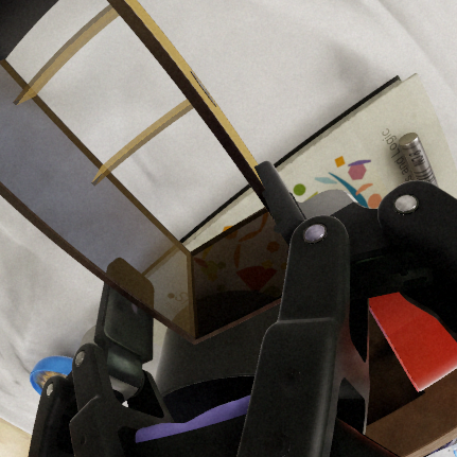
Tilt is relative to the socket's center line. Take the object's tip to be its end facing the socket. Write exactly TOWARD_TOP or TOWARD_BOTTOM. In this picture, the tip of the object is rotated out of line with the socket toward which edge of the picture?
TOWARD_TOP
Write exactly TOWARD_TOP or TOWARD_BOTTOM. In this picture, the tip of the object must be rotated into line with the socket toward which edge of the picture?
TOWARD_BOTTOM
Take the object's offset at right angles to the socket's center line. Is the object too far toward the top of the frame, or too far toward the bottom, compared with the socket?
Too far toward the top
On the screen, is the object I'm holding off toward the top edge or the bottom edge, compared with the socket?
top
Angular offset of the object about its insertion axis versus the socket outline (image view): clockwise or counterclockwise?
clockwise
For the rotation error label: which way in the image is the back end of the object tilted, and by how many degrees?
Right, 8°
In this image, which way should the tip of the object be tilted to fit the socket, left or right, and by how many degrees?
Right, 8 degrees
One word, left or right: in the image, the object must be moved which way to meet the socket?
right
